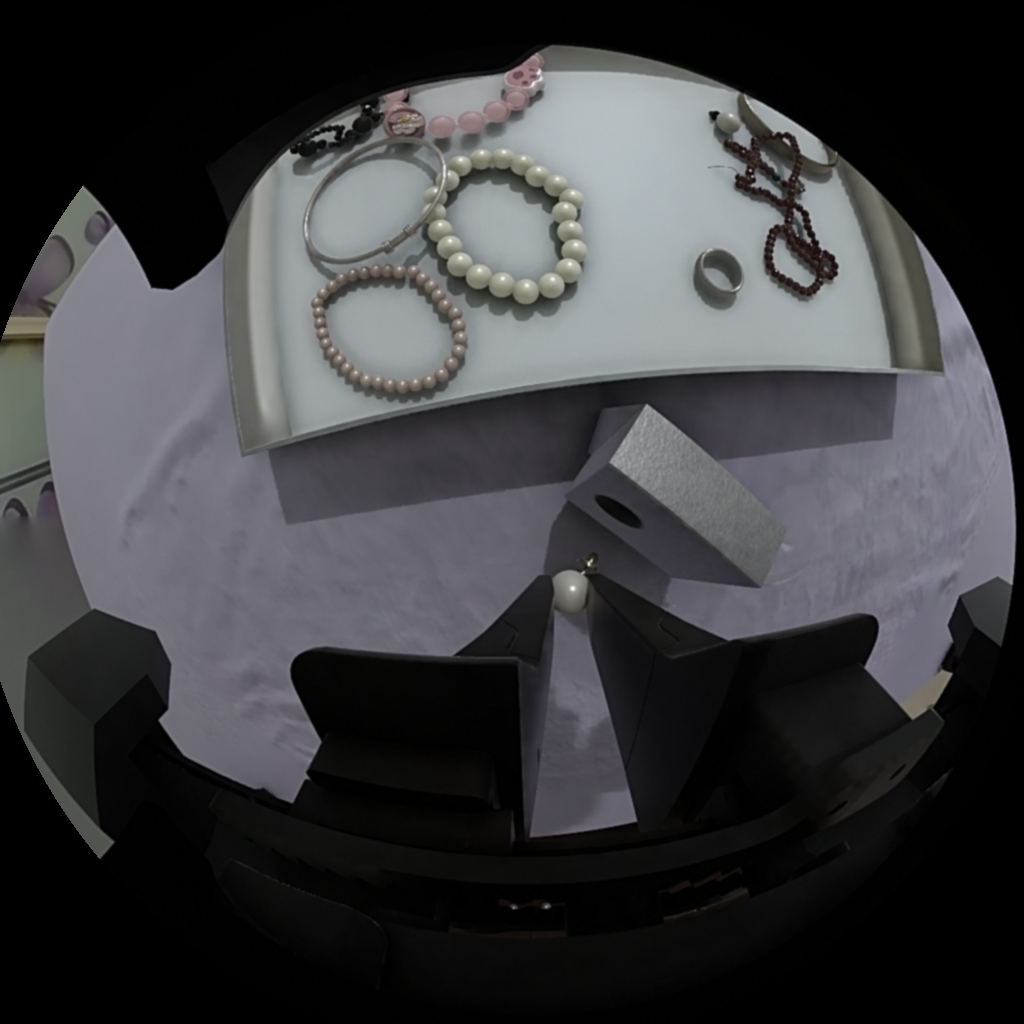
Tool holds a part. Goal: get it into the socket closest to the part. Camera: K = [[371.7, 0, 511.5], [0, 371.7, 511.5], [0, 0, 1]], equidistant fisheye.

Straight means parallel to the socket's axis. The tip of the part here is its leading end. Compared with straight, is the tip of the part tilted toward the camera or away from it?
The tip is tilted 6° away from the camera.

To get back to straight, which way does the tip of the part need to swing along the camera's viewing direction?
Toward the camera

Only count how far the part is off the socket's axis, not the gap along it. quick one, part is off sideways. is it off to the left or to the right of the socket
to the right
